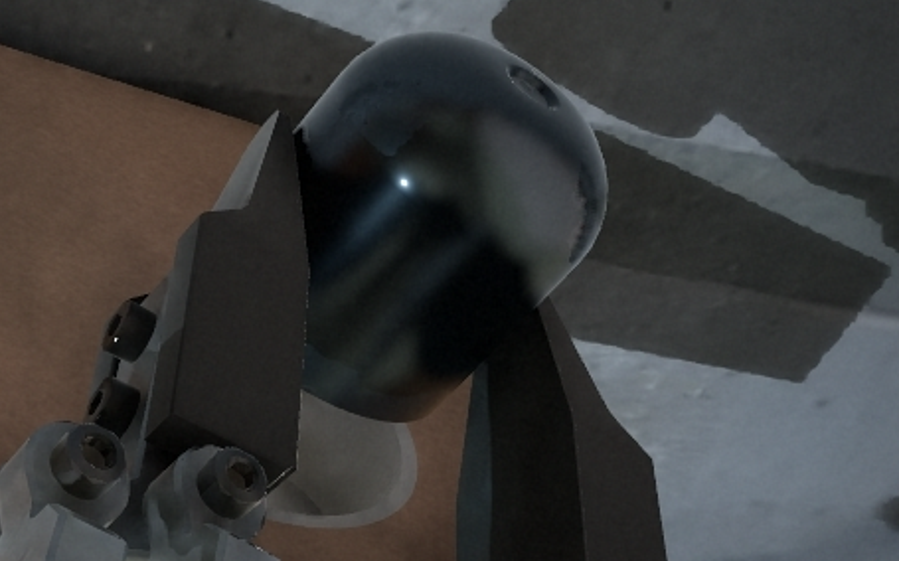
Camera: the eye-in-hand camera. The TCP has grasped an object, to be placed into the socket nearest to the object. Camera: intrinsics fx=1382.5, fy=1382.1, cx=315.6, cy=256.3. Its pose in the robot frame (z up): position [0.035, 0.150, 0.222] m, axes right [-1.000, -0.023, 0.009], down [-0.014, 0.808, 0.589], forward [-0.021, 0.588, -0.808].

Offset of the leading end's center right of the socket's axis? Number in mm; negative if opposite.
+1
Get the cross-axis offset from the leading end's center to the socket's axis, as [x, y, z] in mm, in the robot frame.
[1.8, -0.7, 4.3]
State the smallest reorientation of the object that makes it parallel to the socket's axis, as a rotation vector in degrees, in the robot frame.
[2, -1, 12]
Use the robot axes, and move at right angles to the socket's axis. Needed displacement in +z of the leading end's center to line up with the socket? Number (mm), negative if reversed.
+4
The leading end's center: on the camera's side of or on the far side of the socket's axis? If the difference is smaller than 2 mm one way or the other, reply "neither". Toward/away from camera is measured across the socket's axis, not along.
far side
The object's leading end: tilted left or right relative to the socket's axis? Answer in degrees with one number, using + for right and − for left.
-12
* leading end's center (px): (326,319)
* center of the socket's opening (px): (270,418)
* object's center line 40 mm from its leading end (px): (524,97)
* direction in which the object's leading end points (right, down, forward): [-0.56, 0.66, 0.51]
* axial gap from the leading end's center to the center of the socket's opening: 15 mm
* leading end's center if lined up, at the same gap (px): (312,336)
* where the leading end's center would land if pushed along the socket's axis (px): (284,400)
